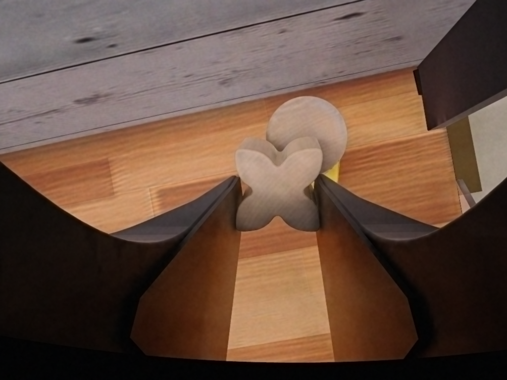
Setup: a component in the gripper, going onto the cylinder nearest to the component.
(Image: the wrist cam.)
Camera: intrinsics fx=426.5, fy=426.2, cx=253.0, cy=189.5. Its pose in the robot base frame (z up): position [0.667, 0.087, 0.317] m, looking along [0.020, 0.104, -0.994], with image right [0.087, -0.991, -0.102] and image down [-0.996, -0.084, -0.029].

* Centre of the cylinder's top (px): [306, 136]
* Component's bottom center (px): [279, 172]
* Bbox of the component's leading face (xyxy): [242, 136, 317, 207]
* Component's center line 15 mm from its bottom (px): [278, 183]
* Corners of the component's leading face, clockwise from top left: [242, 137], [317, 136], [316, 207], [244, 207]
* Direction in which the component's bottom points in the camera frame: [0.09, -0.25, 0.96]

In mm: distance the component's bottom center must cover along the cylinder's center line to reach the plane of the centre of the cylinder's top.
Can't tell exactly from nearly end-on: about 0 to 15 mm. A look from the side would settle it.
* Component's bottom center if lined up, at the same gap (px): [306, 133]
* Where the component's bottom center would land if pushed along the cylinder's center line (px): [280, 173]
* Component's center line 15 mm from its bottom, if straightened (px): [277, 169]

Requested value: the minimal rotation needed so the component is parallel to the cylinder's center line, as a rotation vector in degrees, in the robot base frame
[-2, 16, 0]

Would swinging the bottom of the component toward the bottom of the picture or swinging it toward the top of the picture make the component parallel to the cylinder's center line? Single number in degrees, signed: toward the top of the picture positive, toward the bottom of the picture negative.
-16

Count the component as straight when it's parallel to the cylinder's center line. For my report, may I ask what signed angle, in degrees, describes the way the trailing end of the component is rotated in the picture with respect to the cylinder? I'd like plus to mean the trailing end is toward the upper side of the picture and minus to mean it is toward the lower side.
-16°

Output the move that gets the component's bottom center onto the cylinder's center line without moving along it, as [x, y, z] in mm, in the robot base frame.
[13.6, -7.8, 0.0]

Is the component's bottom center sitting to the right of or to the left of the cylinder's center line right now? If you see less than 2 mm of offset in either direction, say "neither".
Left

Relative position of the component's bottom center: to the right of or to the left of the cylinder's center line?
Left

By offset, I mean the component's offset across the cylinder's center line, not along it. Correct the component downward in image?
No

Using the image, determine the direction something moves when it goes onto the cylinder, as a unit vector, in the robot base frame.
[0.00, 0.00, -1.00]

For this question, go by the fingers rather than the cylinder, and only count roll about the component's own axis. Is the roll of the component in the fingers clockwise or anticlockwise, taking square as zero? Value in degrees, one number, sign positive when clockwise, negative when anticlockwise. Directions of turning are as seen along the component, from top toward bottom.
1

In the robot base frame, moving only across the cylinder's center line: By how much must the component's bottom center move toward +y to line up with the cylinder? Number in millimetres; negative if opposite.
-7.8
